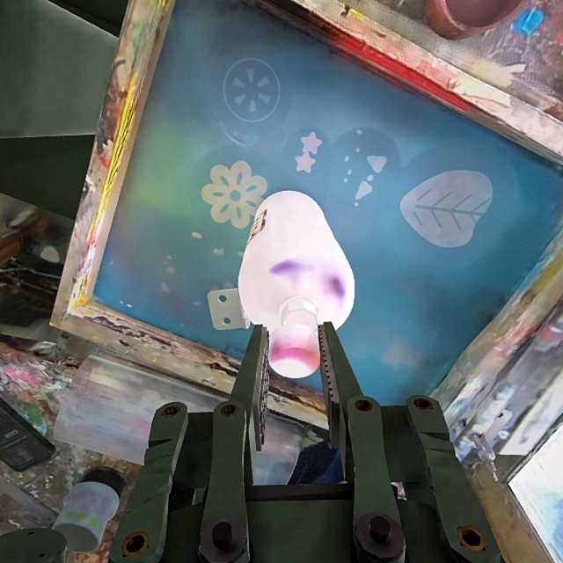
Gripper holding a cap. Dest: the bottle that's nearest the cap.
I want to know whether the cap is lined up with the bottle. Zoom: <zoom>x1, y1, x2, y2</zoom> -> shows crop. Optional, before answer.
<zoom>230, 280, 330, 380</zoom>
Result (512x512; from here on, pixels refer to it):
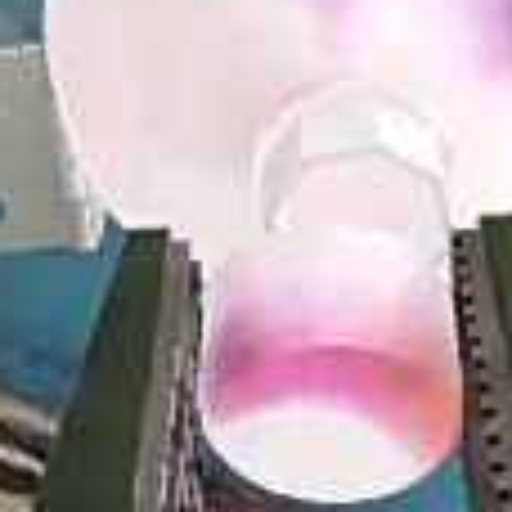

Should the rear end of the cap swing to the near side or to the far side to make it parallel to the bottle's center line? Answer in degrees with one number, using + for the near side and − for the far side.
14

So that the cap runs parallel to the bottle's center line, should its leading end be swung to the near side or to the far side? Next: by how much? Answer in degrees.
far side, 14°

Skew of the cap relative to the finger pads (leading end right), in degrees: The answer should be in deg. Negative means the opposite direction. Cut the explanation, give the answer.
0

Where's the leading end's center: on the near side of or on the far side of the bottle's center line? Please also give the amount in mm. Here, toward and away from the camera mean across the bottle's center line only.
far side, 3 mm

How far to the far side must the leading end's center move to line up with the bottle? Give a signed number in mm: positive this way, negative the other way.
-3
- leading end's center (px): [327, 314]
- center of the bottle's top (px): [359, 230]
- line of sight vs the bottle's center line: 30°
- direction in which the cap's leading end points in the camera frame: [0.00, -0.59, 0.80]
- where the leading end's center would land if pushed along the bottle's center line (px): [324, 255]
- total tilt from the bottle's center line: 14°
